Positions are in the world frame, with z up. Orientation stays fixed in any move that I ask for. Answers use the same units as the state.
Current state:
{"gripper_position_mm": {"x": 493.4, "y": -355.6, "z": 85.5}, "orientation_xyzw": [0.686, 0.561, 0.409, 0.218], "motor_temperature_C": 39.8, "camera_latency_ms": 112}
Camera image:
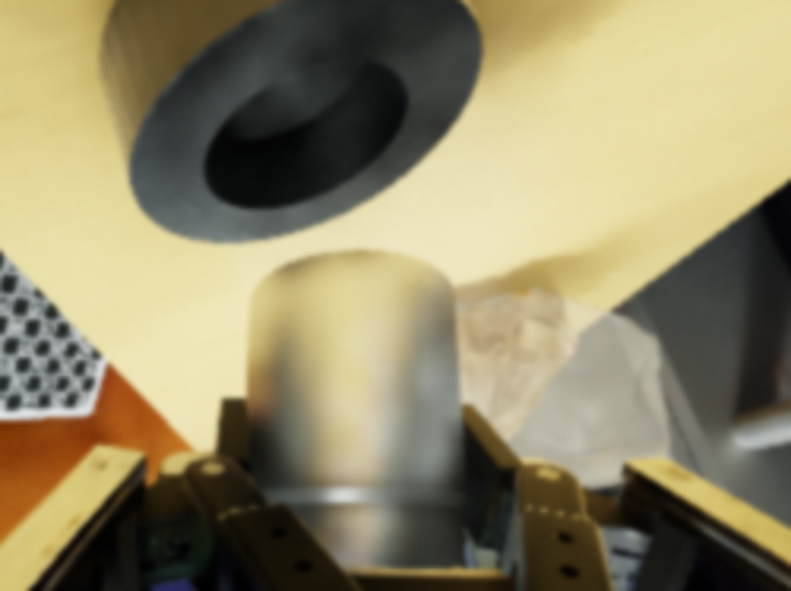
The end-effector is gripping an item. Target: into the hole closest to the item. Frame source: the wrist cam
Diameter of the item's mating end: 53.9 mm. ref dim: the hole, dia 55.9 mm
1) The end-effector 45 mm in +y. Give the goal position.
{"x": 493.4, "y": -310.6, "z": 85.5}

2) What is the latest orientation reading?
[0.686, 0.561, 0.409, 0.218]
